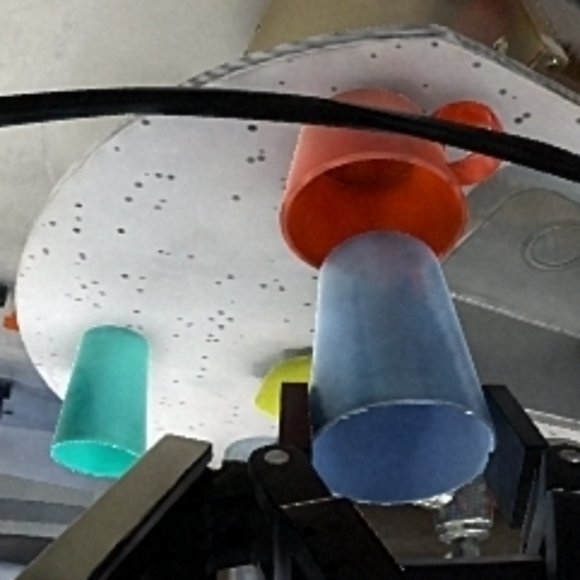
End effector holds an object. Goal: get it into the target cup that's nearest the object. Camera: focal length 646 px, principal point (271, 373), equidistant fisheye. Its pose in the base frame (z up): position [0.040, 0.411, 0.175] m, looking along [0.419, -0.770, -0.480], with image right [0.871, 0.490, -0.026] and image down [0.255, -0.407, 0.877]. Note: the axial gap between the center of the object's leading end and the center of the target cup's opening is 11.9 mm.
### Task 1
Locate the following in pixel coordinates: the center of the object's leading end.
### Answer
(379, 276)

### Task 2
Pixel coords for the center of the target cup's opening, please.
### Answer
(374, 224)

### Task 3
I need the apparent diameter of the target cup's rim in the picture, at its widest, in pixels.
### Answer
175

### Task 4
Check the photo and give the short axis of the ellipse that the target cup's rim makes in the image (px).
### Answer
116

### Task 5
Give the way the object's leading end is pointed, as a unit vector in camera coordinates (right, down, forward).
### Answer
[0.03, -0.78, 0.62]

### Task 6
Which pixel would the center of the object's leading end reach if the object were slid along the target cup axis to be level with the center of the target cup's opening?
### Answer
(377, 247)

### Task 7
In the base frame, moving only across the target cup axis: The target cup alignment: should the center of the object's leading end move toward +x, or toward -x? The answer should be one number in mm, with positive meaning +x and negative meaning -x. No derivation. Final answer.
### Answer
-7.3

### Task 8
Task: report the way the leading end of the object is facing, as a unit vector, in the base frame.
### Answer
[0.08, -0.15, -0.99]

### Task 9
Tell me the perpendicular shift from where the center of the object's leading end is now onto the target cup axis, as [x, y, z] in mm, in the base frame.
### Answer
[-7.3, 8.5, 0.0]

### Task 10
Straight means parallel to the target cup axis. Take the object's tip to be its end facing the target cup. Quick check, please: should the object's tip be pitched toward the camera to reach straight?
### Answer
Yes

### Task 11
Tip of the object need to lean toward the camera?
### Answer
Yes

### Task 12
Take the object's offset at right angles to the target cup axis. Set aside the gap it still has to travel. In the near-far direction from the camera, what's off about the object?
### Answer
It's too far from the camera.
